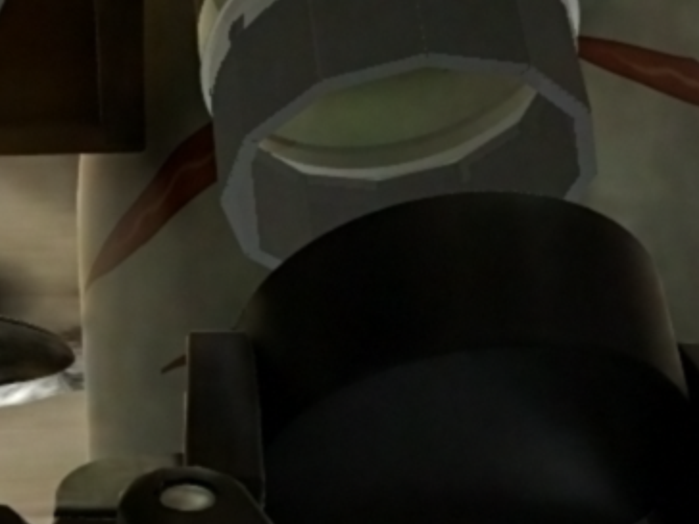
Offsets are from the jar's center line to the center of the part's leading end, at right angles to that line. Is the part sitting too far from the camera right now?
Yes

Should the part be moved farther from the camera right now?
No

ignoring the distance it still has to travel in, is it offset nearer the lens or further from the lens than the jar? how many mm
further from the lens, 7.9 mm

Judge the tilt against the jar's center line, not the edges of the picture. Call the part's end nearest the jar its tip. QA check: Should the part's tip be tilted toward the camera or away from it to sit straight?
The tip should be tilted 6° toward the camera.

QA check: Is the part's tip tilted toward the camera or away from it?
The tip is tilted 6° away from the camera.

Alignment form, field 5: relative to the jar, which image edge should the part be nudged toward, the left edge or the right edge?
Left edge

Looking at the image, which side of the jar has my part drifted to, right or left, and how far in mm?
Right, 0.9 mm

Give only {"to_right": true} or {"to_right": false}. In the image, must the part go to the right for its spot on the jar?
{"to_right": false}
